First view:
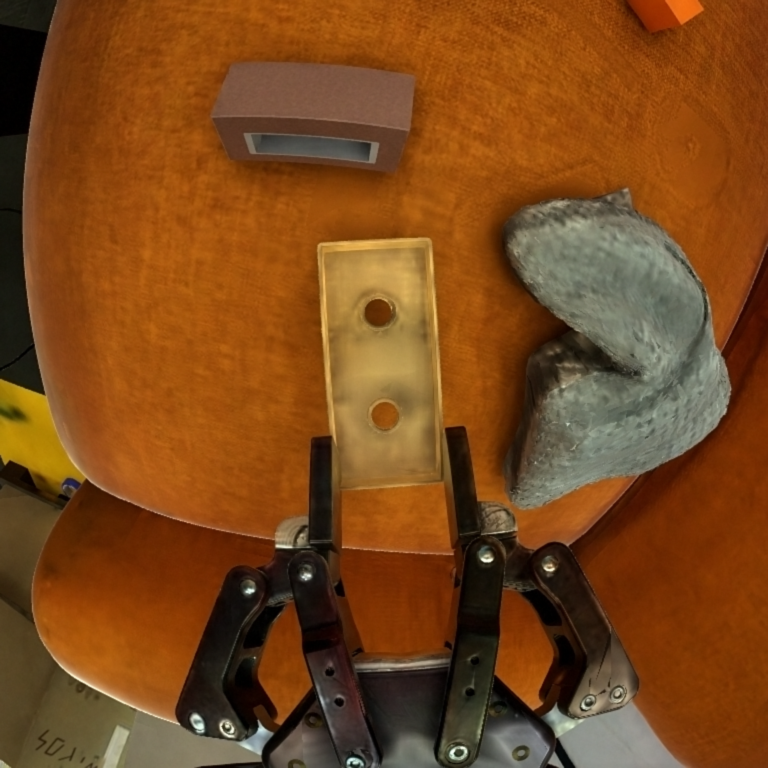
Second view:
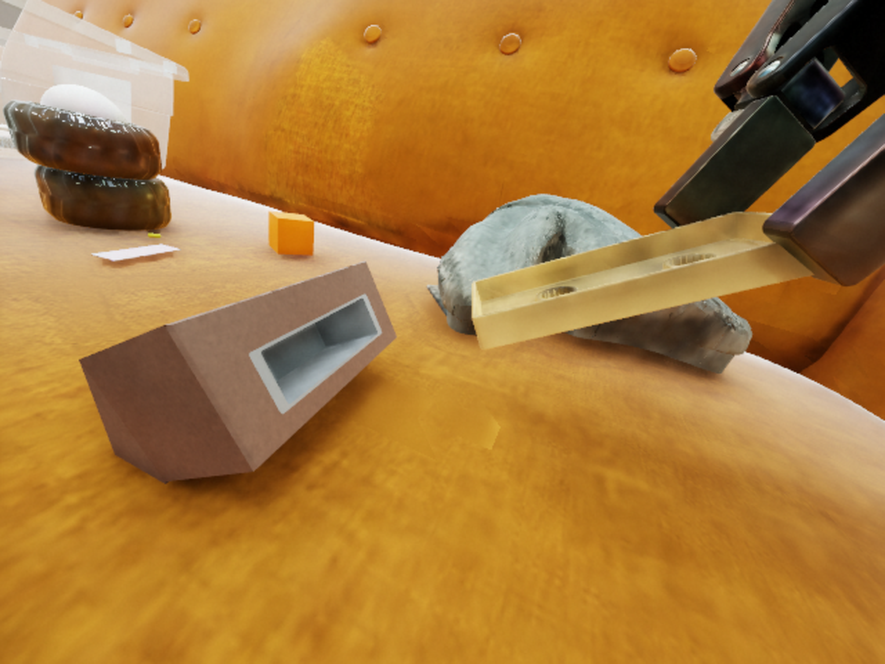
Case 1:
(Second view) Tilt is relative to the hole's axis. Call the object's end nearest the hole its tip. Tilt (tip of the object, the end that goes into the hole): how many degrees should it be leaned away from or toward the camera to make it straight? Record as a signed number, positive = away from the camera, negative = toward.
10.2°
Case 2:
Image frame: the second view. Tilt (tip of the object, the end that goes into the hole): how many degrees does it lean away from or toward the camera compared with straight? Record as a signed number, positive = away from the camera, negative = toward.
-10.2°
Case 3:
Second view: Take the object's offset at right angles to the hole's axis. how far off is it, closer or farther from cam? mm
farther, 28.9 mm
